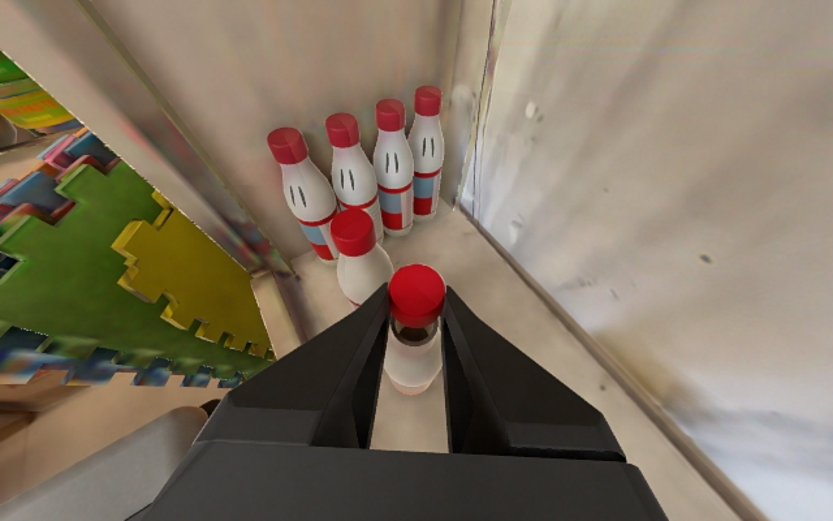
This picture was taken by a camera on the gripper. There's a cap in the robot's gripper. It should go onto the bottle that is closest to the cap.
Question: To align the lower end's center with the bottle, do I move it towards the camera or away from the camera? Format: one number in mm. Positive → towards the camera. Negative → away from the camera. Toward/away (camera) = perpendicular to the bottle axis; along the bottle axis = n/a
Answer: +9.4
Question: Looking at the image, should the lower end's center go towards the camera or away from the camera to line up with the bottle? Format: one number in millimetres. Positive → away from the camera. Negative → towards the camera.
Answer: -9.4
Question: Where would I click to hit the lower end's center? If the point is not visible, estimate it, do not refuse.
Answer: (416, 300)
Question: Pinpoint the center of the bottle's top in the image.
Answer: (414, 322)
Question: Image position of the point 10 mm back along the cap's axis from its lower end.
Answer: (416, 292)
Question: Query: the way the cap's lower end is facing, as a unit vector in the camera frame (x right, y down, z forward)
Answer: [-0.03, 0.51, 0.86]
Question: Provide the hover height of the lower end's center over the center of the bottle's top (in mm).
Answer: 1.6 mm
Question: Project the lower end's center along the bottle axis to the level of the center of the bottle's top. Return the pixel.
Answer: (416, 302)
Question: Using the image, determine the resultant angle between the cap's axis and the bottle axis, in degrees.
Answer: 1°
